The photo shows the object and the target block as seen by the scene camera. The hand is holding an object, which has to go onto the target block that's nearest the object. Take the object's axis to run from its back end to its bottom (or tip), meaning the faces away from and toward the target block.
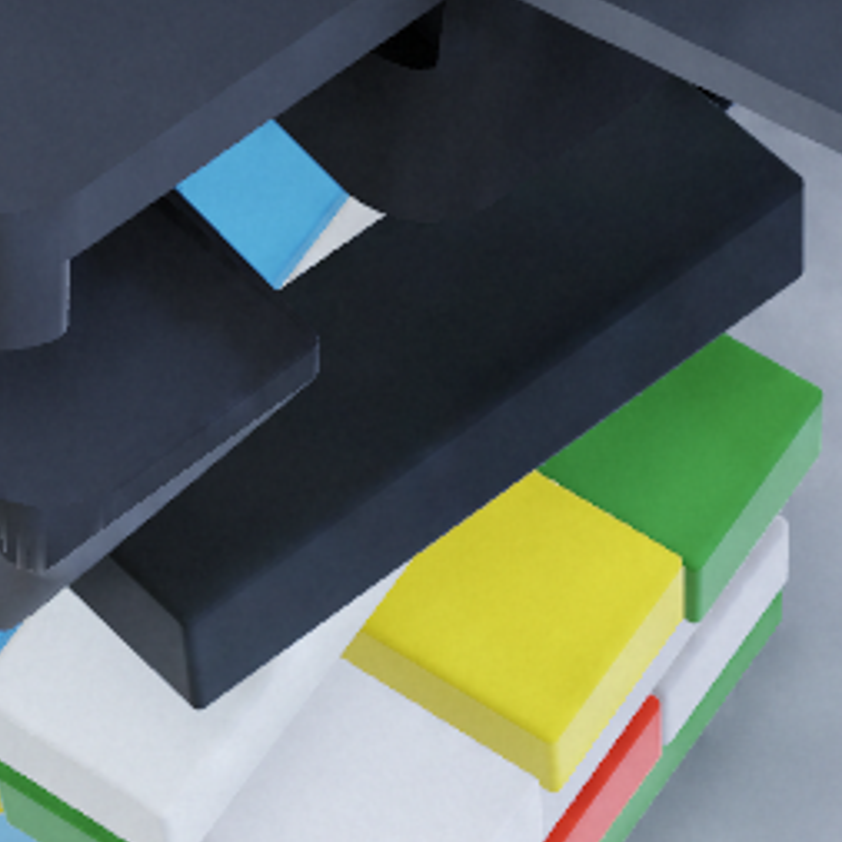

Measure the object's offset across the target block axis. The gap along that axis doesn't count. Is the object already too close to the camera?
No
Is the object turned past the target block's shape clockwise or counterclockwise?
clockwise
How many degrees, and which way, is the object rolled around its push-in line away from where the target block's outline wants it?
15° clockwise.
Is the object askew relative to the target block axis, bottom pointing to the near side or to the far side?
Near side
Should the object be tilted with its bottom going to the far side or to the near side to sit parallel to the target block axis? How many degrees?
Far side, 12 degrees
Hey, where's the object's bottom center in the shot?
[425, 417]
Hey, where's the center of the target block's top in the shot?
[524, 593]
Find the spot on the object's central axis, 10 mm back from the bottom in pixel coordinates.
[418, 322]
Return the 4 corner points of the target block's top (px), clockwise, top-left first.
[496, 440], [691, 557], [553, 749], [357, 629]
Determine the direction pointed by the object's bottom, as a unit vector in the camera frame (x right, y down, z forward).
[0.10, 0.58, 0.81]
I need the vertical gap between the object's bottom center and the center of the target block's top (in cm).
2.76 cm
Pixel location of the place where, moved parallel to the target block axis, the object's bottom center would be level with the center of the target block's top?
[442, 589]
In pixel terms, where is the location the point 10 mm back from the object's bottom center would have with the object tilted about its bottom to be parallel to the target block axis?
[418, 349]
